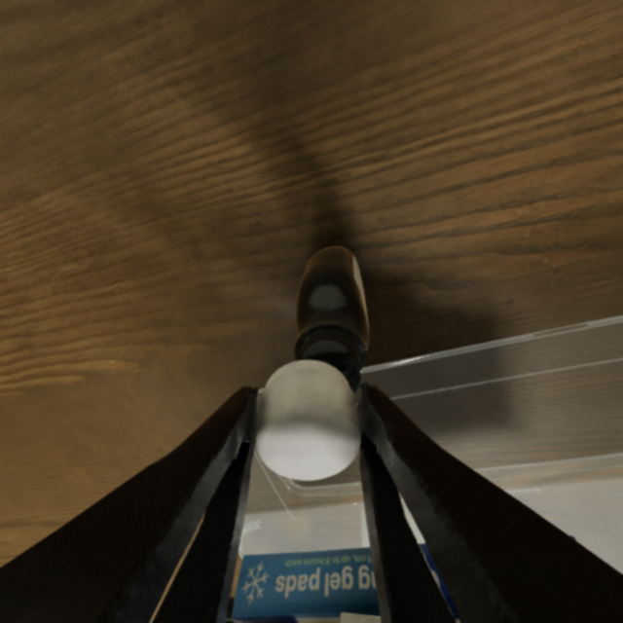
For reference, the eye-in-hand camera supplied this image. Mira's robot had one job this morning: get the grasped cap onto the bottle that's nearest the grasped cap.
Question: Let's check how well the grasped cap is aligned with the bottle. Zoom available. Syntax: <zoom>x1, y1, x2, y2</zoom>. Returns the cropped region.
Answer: <zoom>250, 310, 430, 490</zoom>
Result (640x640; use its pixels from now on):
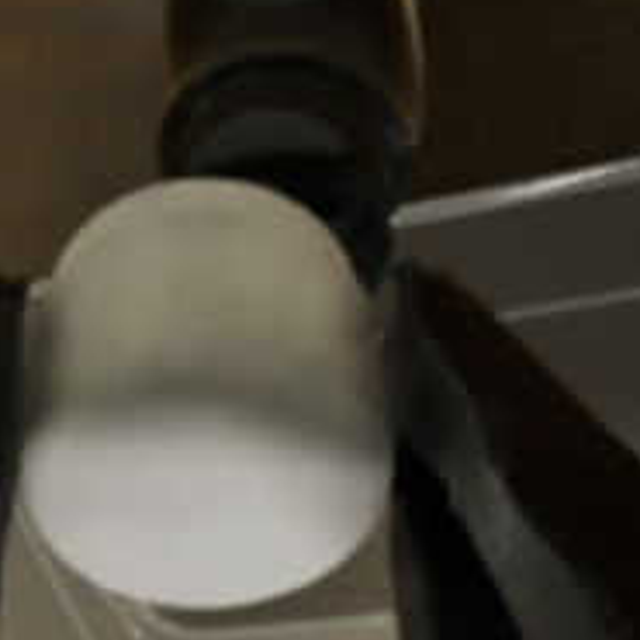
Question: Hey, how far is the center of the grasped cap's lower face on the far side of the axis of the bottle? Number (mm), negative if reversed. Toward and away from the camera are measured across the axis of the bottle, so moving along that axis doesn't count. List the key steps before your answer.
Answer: Leading end at [203, 304], bottle at [273, 242]
Gap along the axis ≈ 10.1 mm
Pushed straight on, it lands at [216, 238]
Its miss has a component of 5.5 px further from the camera
Scale that way ≈ 7.84 px/mm
Offset = 5.5 / 7.84 = 0.7 mm
So: 0.7
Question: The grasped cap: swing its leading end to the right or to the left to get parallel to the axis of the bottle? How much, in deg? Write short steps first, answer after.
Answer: Leading end at [203, 304]
20 mm back along its center line: [207, 478]
If it were straight, that would be at [170, 477]
The difference has a component of 37.1 px to the right
At about 12.86 px/mm, that's 37.1 / 12.86 = 2.9 mm
Its tail end leans asin(2.9 / 20) = 8° that way, so its leading end points to the left
So: Right, 8°
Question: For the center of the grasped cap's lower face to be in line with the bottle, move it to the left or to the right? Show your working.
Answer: Leading end at [203, 304], bottle at [273, 242]
Gap along the axis ≈ 10.1 mm
Pushed straight on, it lands at [216, 238]
Its miss has a component of 57.4 px to the left
Scale that way ≈ 9.74 px/mm
Offset = 57.4 / 9.74 = 5.9 mm
So: Right
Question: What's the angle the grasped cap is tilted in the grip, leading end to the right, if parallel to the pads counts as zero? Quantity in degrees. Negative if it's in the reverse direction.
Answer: -1
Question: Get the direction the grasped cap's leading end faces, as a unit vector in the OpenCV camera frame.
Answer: [-0.03, -0.42, 0.91]
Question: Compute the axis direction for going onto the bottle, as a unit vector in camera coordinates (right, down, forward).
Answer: [0.12, -0.42, 0.90]
